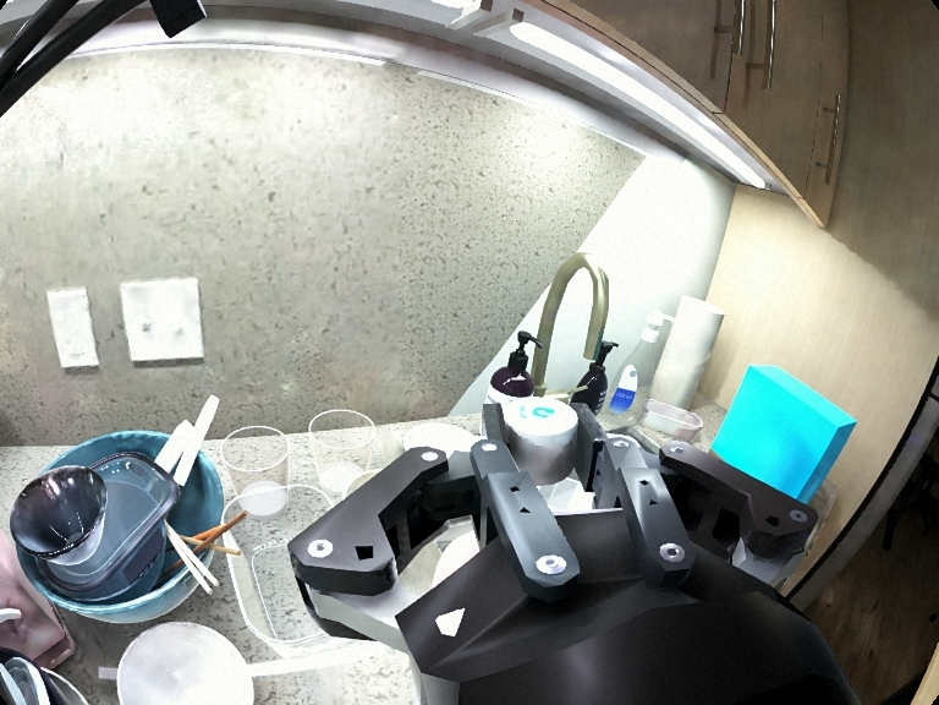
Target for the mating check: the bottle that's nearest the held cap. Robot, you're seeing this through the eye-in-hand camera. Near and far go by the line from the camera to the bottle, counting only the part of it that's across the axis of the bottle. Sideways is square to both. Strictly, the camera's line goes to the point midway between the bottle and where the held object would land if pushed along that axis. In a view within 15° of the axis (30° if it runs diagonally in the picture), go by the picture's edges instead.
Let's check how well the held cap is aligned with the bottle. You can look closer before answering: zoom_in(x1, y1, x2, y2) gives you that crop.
zoom_in(410, 360, 650, 600)
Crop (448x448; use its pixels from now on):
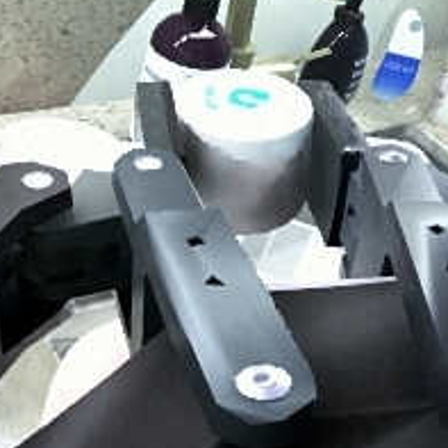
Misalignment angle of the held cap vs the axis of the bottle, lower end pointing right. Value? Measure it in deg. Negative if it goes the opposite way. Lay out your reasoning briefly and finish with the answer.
Lower end at (233, 190)
20 mm back along its center line: (242, 114)
If it were straight, that would be at (257, 117)
The difference has a component of 15.2 px left
At about 4.69 px/mm, that's 15.2 / 4.69 = 3.2 mm
Its upper end leans asin(3.2 / 20) = 9° that way, so its lower end points right
=> 9
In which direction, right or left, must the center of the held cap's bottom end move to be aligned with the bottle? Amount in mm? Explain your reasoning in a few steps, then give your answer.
Lower end at (233, 190), bottle at (288, 252)
Gap along the axis ≈ 14.2 mm
Pushed straight on, it lands at (217, 236)
Its miss has a component of 71.8 px left
Scale that way ≈ 4.19 px/mm
Offset = 71.8 / 4.19 = 17.1 mm
=> Right, 17.1 mm
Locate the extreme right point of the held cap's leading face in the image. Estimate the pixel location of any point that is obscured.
(304, 205)
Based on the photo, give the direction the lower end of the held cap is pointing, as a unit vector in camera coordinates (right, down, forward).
[-0.02, 0.93, 0.36]
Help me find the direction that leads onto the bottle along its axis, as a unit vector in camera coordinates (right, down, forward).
[-0.17, 0.90, 0.39]
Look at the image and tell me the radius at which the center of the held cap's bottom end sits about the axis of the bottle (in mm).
17.5 mm
